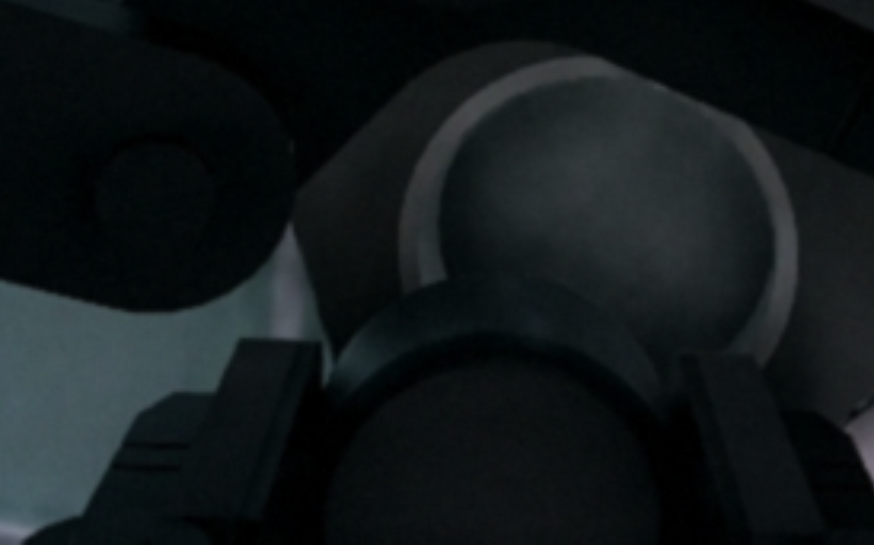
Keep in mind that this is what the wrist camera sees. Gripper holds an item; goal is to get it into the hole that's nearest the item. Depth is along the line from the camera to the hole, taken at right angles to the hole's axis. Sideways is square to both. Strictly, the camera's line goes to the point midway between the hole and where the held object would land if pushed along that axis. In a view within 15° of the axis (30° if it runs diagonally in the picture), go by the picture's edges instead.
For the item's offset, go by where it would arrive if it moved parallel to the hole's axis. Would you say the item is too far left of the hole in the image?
Yes

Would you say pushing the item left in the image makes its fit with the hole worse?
Yes

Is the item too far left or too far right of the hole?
left

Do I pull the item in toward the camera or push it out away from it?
Pull it in toward the camera, 18 mm.

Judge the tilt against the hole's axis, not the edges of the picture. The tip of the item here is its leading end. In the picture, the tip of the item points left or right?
left

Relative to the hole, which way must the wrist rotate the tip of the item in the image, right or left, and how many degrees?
Right, 9 degrees

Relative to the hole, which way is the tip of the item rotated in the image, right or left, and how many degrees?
Left, 9 degrees
